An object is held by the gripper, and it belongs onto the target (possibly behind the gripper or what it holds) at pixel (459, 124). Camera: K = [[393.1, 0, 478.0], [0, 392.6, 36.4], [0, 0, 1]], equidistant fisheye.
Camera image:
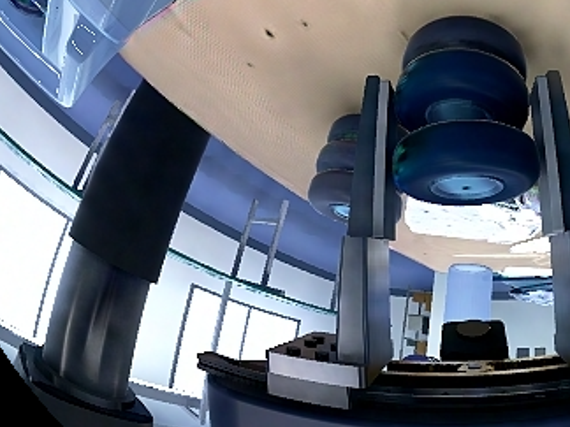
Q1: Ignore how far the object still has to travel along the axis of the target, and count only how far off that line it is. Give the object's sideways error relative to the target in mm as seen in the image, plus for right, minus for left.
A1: +2.5 mm
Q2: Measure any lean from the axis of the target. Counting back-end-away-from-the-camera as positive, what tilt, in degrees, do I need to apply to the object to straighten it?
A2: -4 degrees
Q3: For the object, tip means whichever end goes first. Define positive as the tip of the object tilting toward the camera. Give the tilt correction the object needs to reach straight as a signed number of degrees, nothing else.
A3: -4
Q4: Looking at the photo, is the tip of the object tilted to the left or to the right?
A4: To the left.
